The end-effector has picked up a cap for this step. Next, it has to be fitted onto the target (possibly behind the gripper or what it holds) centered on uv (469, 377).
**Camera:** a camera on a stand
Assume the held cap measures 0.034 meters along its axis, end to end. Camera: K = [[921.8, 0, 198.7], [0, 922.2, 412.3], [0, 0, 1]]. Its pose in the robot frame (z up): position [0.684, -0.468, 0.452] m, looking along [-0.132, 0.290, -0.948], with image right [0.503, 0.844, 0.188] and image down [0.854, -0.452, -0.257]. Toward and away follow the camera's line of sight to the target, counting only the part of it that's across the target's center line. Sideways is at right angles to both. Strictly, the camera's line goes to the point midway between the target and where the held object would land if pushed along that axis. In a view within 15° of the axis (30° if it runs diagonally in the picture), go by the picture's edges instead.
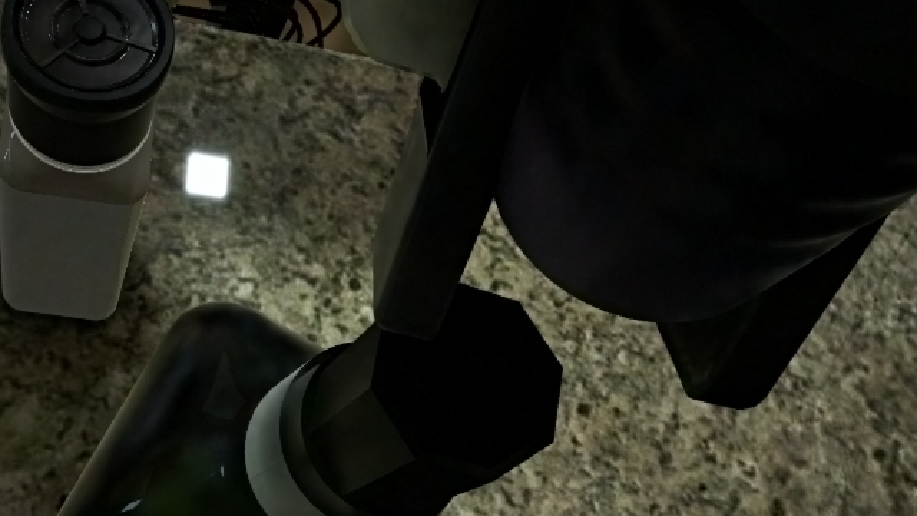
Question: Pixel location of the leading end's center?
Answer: (643, 177)
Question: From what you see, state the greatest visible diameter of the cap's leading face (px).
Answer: 321 px
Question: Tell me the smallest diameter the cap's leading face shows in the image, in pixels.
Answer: 265 px
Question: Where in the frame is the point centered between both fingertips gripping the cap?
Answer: (547, 323)
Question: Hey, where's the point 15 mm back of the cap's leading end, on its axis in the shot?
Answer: (733, 84)
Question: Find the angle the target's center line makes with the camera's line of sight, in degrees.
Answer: 32 degrees
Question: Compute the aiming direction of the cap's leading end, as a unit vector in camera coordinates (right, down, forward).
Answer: [-0.03, 0.27, 0.96]
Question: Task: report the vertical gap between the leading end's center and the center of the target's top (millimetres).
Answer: 27.0 mm
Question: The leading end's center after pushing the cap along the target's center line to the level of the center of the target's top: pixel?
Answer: (506, 283)
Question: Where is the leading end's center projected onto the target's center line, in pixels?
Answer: (603, 293)
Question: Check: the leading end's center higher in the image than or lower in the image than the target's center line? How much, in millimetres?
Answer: Higher, 6.9 mm
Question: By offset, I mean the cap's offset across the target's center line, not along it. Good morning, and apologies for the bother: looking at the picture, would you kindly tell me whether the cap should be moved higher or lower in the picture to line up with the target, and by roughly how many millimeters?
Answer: Lower, by 6.9 mm
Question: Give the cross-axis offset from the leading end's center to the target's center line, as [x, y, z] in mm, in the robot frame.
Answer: [7.9, -11.8, 0.0]
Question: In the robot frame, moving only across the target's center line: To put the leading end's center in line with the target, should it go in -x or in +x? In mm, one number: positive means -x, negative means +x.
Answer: -7.9
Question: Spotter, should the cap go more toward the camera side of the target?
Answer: Yes
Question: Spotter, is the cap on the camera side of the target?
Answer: No
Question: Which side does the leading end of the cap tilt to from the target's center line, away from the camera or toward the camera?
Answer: Away
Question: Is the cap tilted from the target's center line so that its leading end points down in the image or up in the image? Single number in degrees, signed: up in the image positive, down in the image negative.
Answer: -6
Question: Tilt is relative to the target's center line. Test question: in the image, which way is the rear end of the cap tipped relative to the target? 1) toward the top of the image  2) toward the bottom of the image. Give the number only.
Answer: 1
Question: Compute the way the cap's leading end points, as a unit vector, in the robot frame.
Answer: [0.09, 0.13, -0.99]
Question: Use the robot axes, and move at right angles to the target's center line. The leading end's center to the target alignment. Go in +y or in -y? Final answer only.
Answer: -y
